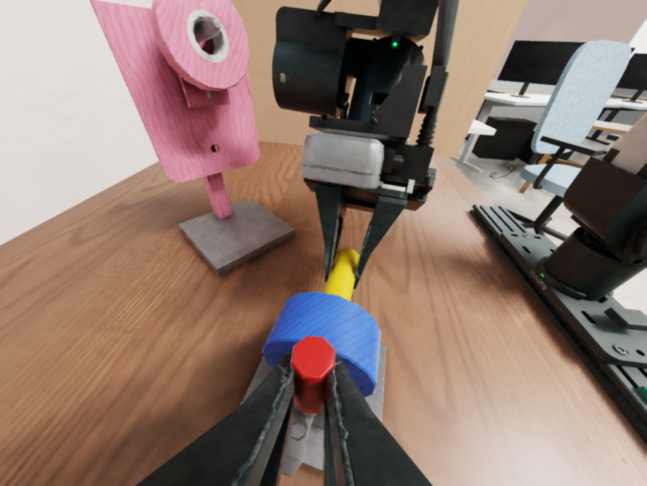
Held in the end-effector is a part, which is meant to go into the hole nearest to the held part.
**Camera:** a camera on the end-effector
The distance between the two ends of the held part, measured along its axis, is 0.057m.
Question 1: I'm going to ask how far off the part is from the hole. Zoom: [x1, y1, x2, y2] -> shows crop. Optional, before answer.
[250, 370, 350, 470]
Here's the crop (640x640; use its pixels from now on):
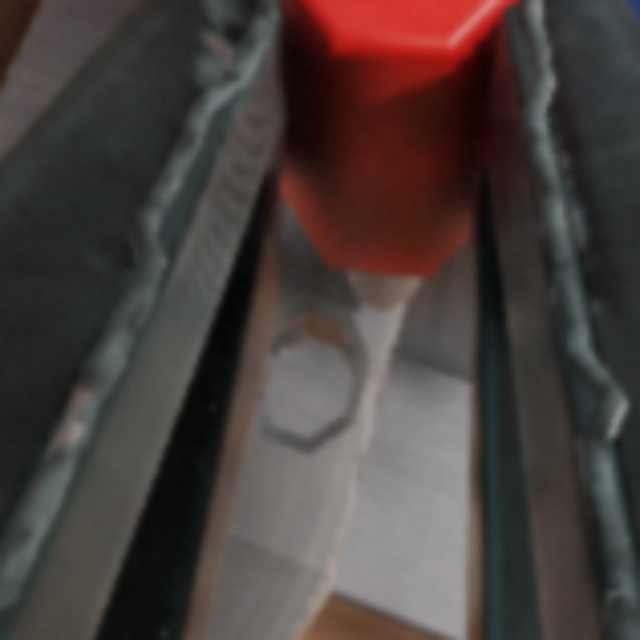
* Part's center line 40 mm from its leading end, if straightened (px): (394,122)
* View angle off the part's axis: 16.8°
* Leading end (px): (383,292)
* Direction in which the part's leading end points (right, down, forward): [-0.06, 0.82, 0.57]
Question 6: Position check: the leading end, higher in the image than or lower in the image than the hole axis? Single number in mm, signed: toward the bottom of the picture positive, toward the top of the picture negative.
-4.0
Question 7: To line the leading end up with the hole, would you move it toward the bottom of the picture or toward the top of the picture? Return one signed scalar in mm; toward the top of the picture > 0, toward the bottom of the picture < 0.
-4.0
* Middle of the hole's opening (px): (307,369)
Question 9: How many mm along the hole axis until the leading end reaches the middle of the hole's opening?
Hard to tell when looking along the axis: probably 0 to 12 mm. A look from the side would help.
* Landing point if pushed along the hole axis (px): (382,303)
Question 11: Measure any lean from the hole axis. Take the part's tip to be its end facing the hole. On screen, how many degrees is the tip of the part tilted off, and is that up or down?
5.5°, down
